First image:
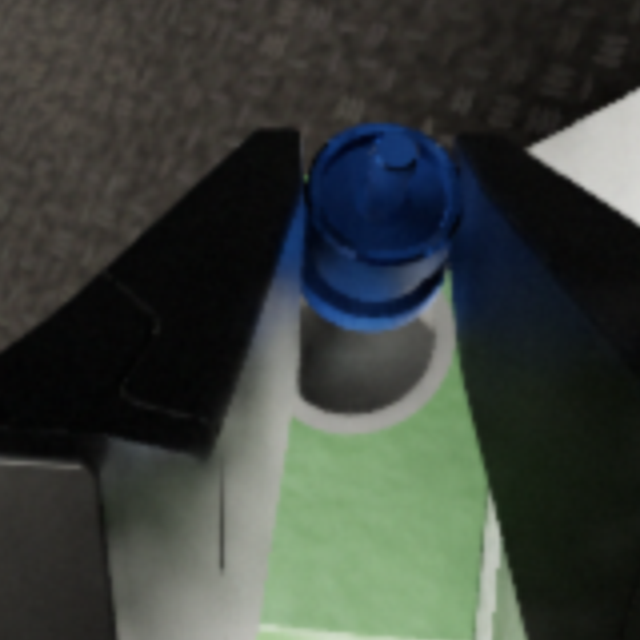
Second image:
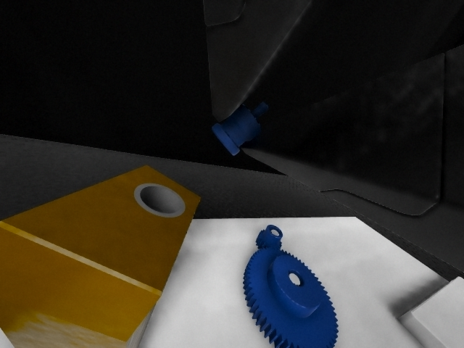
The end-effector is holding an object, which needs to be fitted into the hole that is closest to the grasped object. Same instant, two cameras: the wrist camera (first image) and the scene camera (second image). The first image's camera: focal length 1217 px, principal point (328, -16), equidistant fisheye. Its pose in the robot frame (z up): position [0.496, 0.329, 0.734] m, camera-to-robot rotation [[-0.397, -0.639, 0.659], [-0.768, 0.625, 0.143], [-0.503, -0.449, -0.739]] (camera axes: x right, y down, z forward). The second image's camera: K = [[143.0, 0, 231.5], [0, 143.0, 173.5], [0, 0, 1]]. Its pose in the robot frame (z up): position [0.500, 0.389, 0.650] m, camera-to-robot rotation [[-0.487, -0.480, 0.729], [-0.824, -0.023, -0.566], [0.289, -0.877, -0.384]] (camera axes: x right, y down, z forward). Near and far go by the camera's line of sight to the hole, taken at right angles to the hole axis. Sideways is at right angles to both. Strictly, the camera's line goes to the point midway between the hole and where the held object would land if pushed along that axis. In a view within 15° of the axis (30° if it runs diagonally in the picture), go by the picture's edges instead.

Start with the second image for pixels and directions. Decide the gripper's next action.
Swing the object's rear end 15° to the left, pivoting on its leading end. Shift the object 9.1 mm to the left and 8.0 mm further from the camera. Then push it straight in.
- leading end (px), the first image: (367, 261)
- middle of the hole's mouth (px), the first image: (355, 339)
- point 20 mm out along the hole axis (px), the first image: (324, 277)
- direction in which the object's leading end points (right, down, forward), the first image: [-0.07, 0.59, 0.81]
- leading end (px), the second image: (222, 142)
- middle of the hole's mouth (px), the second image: (162, 198)
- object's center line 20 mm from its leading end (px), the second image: (261, 109)
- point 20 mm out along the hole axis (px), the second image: (181, 167)
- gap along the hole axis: 41.7 mm
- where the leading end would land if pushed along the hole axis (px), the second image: (173, 216)
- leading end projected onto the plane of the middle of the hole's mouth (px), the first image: (423, 397)
